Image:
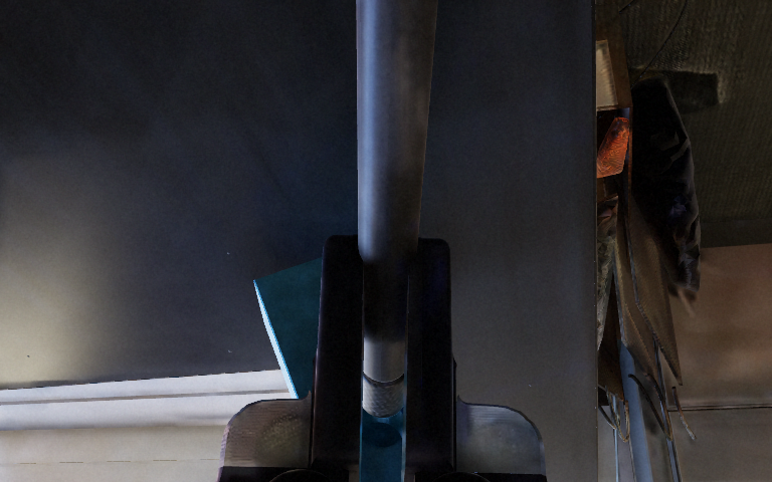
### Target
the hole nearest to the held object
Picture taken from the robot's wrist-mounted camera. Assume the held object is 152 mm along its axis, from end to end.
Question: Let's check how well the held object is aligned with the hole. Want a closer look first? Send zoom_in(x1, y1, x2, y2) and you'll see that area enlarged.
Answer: zoom_in(300, 312, 470, 482)
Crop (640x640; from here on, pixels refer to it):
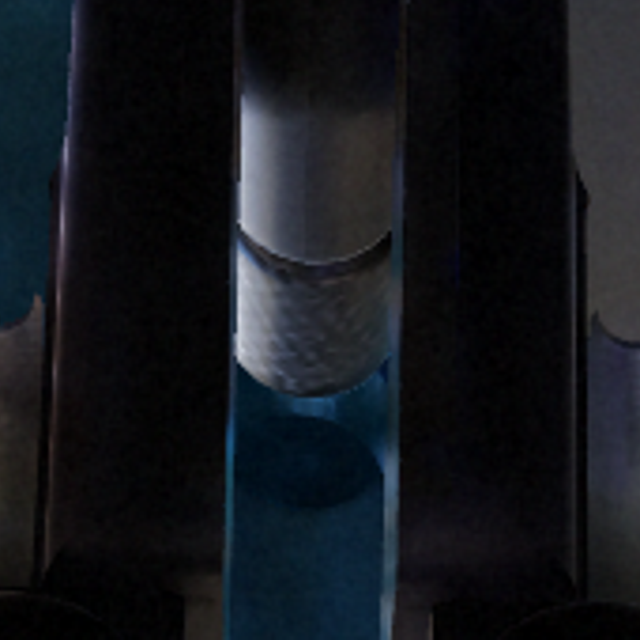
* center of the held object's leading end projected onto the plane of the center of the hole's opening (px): [307, 366]
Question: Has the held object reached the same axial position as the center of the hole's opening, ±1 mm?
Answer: no
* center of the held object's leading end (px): [309, 330]
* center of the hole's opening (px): [303, 420]
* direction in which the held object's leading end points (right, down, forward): [-0.02, 0.62, 0.79]
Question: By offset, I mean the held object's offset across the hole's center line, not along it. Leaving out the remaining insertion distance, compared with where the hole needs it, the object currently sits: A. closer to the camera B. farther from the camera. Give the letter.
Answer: B
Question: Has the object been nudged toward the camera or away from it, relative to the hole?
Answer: Away from it
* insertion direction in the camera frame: [-0.02, 0.51, 0.86]
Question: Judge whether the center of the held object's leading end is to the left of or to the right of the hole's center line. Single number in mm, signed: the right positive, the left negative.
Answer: 0.0
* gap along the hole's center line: 5.9 mm
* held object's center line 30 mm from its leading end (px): [320, 28]
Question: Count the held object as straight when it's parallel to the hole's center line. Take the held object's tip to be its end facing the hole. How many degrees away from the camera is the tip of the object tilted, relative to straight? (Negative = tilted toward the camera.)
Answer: -8°
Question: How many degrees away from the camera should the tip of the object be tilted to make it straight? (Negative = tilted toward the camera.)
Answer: 8°
